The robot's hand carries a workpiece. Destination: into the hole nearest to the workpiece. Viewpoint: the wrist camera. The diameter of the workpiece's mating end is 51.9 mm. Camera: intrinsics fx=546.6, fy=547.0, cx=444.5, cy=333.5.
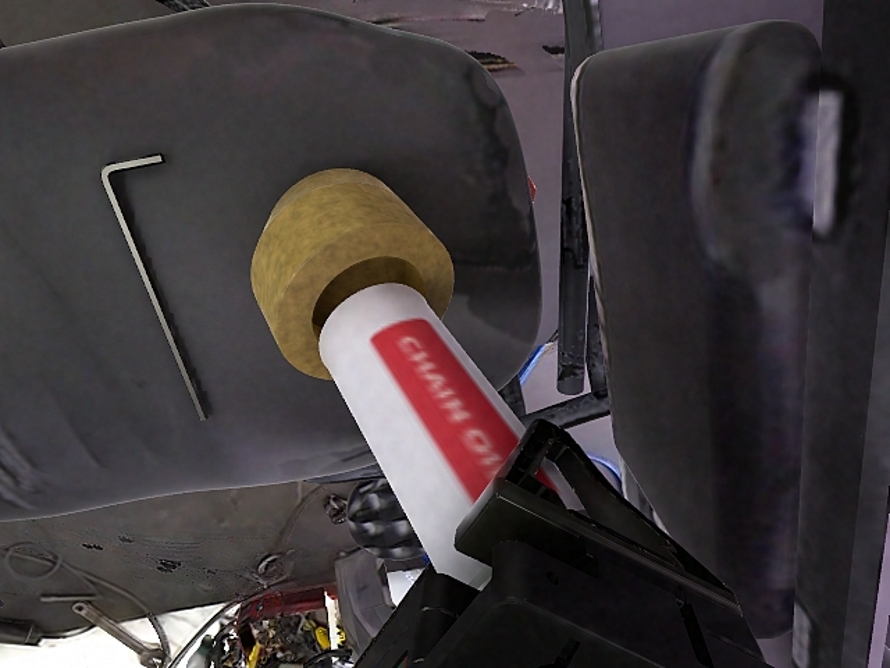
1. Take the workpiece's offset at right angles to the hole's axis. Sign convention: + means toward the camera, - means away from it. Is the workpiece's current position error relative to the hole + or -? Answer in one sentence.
The error is -.
